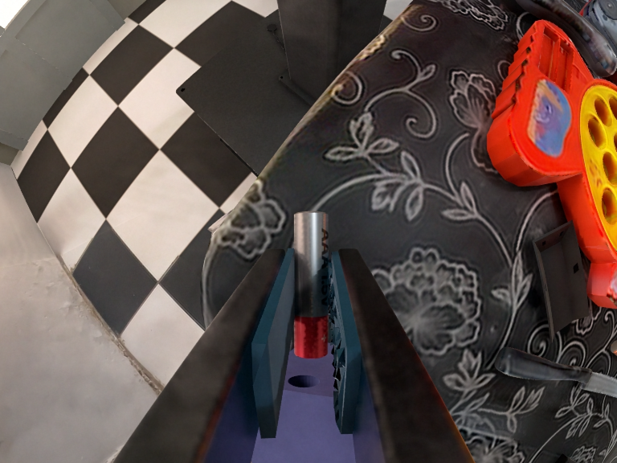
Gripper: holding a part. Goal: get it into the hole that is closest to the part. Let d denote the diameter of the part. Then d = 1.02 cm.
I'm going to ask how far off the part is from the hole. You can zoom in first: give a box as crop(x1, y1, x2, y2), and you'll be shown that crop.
crop(170, 193, 440, 463)
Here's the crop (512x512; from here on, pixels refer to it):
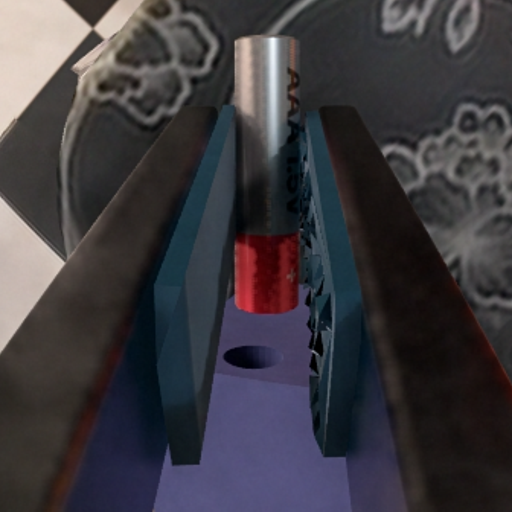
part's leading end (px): [267, 311]
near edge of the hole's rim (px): [252, 369]
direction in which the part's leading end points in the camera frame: [0.00, 1.00, -0.07]
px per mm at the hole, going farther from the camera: 2.2
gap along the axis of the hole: 12 mm
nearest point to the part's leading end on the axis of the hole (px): [253, 294]
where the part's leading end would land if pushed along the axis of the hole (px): [266, 377]
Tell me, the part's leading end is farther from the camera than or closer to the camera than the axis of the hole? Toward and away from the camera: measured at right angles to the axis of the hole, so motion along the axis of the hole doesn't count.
closer
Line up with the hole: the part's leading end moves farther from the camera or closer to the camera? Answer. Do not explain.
farther
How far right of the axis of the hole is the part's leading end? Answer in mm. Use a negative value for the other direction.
2
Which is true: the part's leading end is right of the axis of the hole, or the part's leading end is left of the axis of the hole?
right
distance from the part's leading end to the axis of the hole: 9 mm
